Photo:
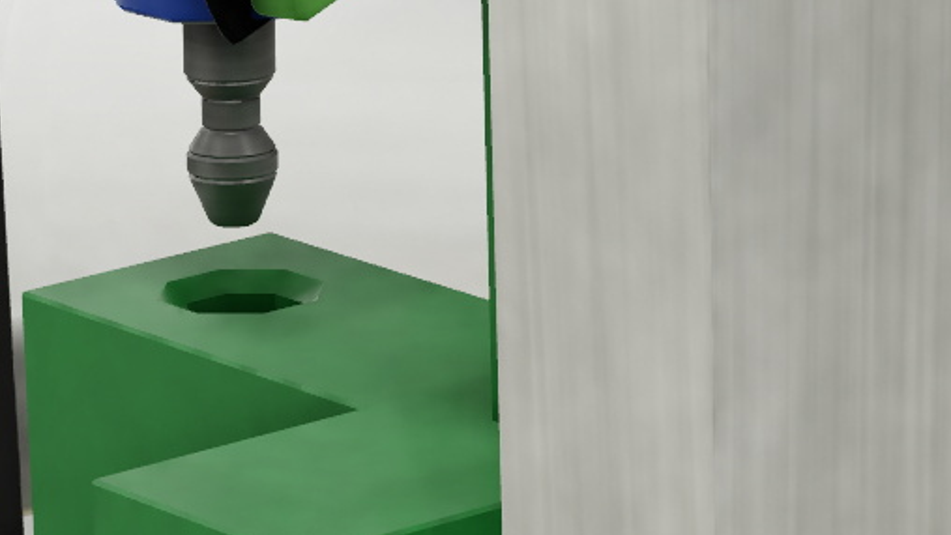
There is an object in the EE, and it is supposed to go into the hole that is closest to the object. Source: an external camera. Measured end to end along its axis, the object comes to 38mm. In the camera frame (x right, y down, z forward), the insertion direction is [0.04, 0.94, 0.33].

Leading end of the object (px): (234, 223)
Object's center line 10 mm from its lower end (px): (230, 94)
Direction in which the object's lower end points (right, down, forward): [0.03, 0.96, 0.29]
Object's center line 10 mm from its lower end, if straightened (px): (229, 95)
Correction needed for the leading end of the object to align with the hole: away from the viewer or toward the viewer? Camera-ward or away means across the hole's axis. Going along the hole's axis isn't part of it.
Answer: Toward
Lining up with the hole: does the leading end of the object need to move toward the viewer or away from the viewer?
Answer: Toward
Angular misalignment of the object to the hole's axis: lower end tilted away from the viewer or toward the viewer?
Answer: Toward
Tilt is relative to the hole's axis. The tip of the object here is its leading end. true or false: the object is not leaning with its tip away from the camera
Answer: true
